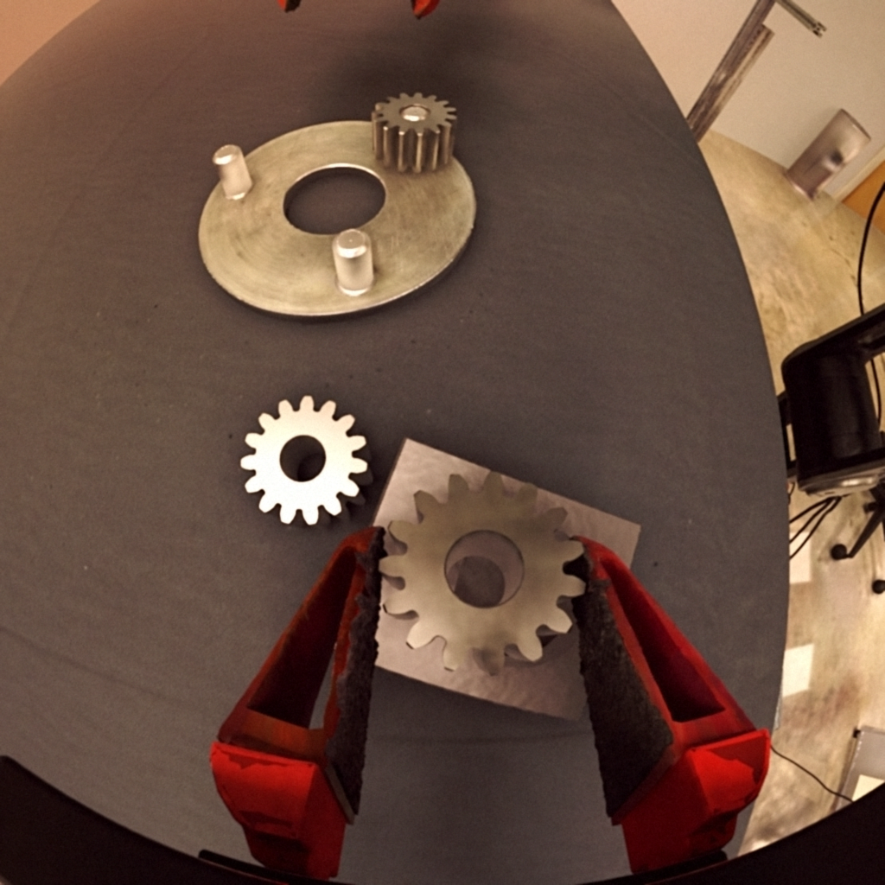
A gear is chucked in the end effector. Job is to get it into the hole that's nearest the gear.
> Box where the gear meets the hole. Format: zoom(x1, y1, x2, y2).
zoom(270, 320, 690, 740)
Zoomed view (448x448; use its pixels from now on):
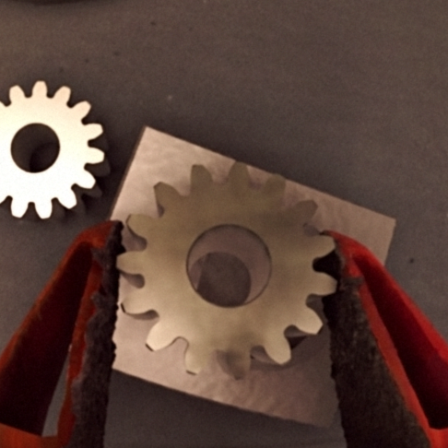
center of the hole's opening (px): [275, 294]
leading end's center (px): [218, 283]
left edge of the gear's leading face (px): [128, 284]
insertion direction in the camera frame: [-0.09, 0.25, 0.96]
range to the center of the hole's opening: 13.0 cm
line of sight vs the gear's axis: 9 degrees
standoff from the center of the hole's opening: 13.8 mm
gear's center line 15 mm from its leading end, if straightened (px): [231, 288]
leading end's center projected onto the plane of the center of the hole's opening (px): [210, 279]

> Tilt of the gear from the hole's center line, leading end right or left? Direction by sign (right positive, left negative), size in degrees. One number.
5

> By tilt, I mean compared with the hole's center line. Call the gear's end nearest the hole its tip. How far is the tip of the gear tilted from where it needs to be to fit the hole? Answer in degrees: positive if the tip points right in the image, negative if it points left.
+5°

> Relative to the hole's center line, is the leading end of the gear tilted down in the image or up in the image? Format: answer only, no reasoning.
down

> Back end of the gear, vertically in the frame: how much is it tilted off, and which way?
11°, up

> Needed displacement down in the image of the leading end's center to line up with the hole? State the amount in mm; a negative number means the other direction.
4.7

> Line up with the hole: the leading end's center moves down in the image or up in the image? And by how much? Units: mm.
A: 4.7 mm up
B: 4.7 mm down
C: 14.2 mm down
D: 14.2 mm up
B
